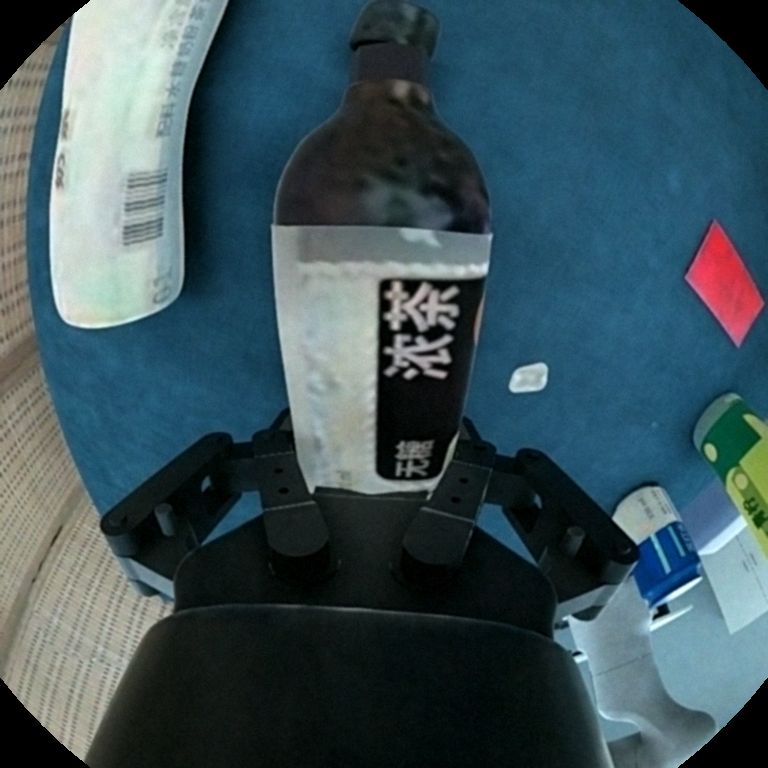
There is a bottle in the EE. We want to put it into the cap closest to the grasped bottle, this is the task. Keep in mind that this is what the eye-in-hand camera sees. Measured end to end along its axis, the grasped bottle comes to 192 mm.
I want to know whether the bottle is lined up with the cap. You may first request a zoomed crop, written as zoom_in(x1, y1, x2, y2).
zoom_in(190, 0, 550, 360)
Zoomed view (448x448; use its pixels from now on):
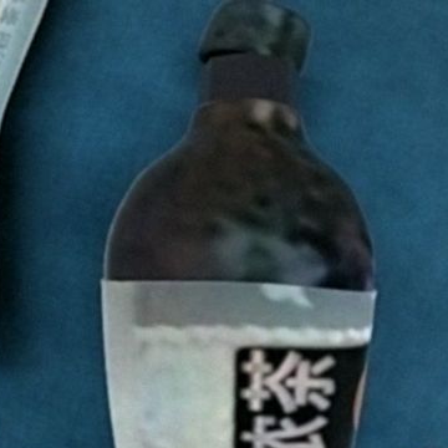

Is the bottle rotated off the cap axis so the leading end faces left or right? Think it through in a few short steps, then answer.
Leading end at (249, 70)
50 mm back along its center line: (241, 260)
If it were straight, that would be at (193, 253)
The difference has a component of 47.4 px right
At about 4.13 px/mm, that's 47.4 / 4.13 = 11.5 mm
Its tail end leans asin(11.5 / 50) = 13° that way, so its leading end points left
=> Left

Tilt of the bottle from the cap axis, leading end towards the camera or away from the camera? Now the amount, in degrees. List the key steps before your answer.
If it were straight, the bottle would be seen about 69° from end-on
It's seen about 66° from end-on
Its tail end leans 69 - 66 = 3° towards the camera, so its leading end points away from the camera
=> 3 degrees away

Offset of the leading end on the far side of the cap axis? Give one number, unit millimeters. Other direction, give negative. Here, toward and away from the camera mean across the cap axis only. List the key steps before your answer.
Leading end at (249, 70), cap at (247, 67)
Gap along the axis ≈ 5.9 mm
Pushed straight in, it lands at (256, 51)
Its miss has a component of 18.0 px towards the camera
Scale that way ≈ 1.31 px/mm
Offset = 18.0 / 1.31 = 13.7 mm
=> -13.7

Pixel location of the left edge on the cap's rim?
(201, 57)

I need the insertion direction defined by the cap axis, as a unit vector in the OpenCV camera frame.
[0.27, -0.79, -0.55]

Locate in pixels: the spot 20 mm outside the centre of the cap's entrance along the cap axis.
(226, 128)

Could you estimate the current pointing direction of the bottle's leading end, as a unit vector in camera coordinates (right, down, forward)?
[0.04, -0.84, -0.53]
